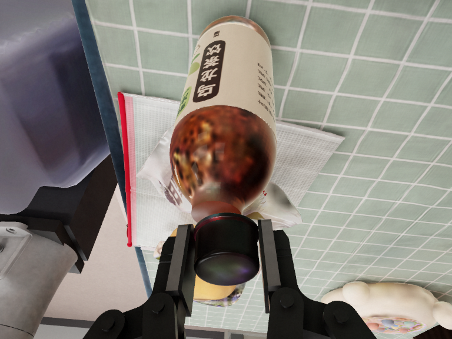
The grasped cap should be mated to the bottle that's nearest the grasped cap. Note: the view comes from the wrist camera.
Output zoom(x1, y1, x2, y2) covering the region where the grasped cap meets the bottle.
zoom(160, 180, 270, 290)
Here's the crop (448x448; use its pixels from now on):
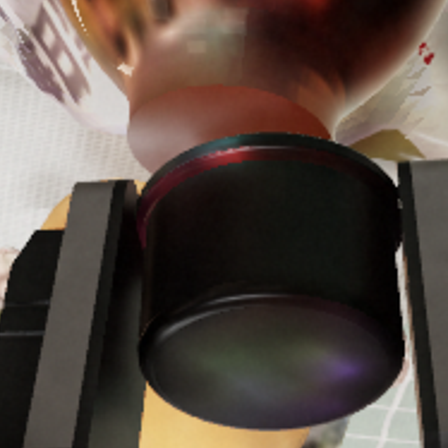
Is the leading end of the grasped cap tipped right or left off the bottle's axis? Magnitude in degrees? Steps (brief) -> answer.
Leading end at (269, 217)
20 mm back along its center line: (271, 363)
If it were straight, that would be at (257, 372)
The difference has a component of 12.5 px right
At about 8.8 px/mm, that's 12.5 / 8.8 = 1.4 mm
Its tail end leans asin(1.4 / 20) = 4° that way, so its leading end points left
=> 4° left
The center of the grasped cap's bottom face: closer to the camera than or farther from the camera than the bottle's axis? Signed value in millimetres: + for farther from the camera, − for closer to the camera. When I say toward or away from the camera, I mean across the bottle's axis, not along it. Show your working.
Leading end at (269, 217), bottle at (229, 146)
Gap along the axis ≈ 7.6 mm
Pushed straight on, it lands at (273, 165)
Its miss has a component of 15.8 px farther from the camera
Scale that way ≈ 4.26 px/mm
Offset = 15.8 / 4.26 = 3.7 mm
=> 3.7
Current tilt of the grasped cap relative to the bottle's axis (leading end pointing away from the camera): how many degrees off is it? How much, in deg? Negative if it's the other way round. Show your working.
Leading end at (269, 217)
20 mm back along its center line: (271, 363)
If it were straight, that would be at (257, 372)
The difference has a component of 8.6 px closer to the camera
At about 3.7 px/mm, that's 8.6 / 3.7 = 2.3 mm
Its tail end leans asin(2.3 / 20) = 7° that way, so its leading end points farther from the camera
=> 7
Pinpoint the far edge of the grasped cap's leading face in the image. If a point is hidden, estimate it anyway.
(262, 293)
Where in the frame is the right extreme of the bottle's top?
(334, 155)
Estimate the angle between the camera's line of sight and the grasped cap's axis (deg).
54
